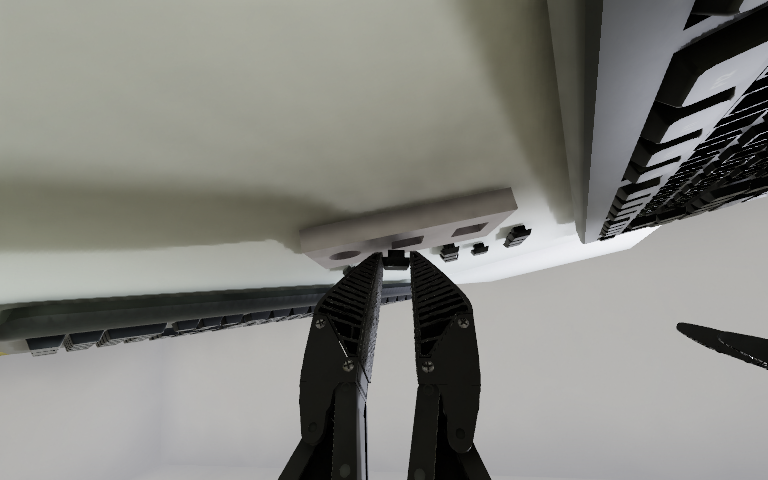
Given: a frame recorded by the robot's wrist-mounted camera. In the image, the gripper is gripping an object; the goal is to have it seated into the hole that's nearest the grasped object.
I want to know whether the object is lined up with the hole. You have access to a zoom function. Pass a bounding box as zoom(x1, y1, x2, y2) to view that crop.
zoom(350, 180, 460, 290)
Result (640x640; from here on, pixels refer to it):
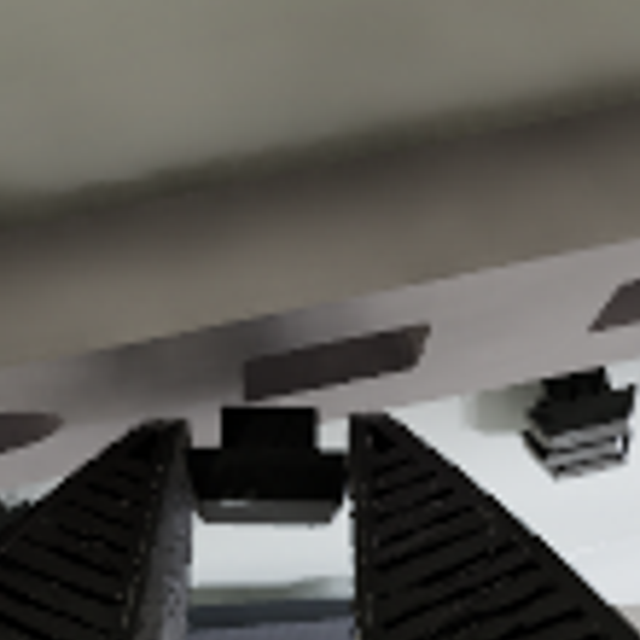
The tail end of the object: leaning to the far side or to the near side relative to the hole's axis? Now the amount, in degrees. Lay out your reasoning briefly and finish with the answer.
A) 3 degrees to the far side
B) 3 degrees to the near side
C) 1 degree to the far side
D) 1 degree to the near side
If it were straight, the object would be seen about 78° from end-on
It's seen about 75° from end-on
Its tail end leans 78 - 75 = 3° to the near side, so its leading end points to the far side
So: B
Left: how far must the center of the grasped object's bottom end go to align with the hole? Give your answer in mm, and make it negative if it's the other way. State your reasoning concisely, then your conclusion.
Leading end at (269, 419), hole at (333, 365)
Gap along the axis ≈ 4.3 mm
Pushed straight in, it lands at (260, 380)
Its miss has a component of 74.3 px left
Scale that way ≈ 9.43 px/mm
Offset = 74.3 / 9.43 = 7.9 mm
So: -7.9
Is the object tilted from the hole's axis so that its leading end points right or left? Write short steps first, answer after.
Leading end at (269, 419)
10 mm back along its center line: (267, 512)
If it were straight, that would be at (289, 511)
The difference has a component of 20.9 px left
At about 9.63 px/mm, that's 20.9 / 9.63 = 2.2 mm
Its tail end leans asin(2.2 / 10) = 13° that way, so its leading end points right
So: right
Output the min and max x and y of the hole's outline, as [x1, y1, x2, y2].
[241, 321, 433, 404]
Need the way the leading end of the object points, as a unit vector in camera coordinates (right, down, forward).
[0.02, -0.95, 0.30]
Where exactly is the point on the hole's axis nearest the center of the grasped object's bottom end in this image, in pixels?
(342, 403)
